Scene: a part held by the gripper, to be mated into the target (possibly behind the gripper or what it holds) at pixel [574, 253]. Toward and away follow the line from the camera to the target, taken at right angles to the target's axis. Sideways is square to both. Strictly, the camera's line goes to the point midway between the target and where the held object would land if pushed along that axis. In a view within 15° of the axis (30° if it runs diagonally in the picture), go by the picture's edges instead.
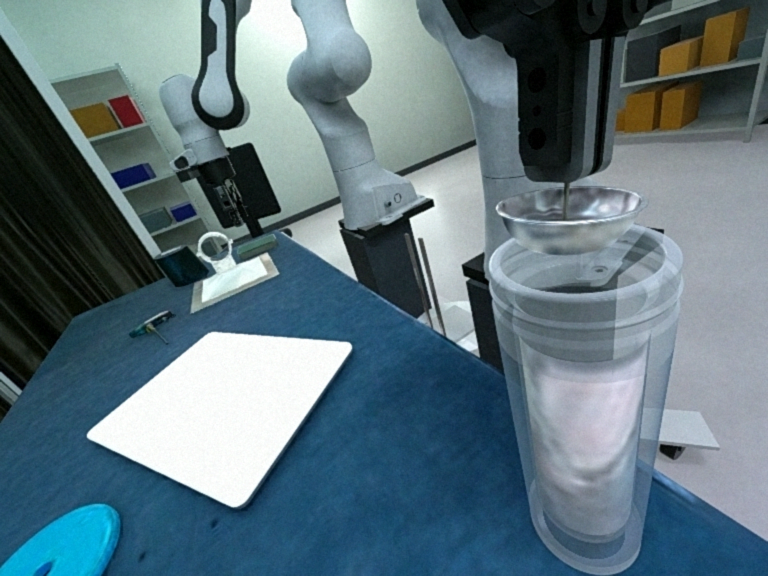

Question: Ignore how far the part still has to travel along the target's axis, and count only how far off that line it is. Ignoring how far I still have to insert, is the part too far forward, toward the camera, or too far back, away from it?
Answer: It's too far back.
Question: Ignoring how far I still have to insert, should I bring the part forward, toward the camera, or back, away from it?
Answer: I should bring it forward.
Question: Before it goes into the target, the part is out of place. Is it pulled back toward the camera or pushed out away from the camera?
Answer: Pushed out
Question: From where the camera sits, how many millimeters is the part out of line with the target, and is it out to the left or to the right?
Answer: 4 mm, to the left
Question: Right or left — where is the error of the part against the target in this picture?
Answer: Left
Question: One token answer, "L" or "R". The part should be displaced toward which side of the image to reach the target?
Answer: R
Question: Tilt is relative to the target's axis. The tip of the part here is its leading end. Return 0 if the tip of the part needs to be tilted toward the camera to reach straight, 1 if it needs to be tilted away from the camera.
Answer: 1
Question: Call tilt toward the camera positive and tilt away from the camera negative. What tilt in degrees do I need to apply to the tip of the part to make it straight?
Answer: -5°
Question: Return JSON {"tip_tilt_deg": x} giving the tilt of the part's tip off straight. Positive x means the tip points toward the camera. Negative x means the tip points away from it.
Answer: {"tip_tilt_deg": 5}
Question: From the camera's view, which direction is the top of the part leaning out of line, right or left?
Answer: Right
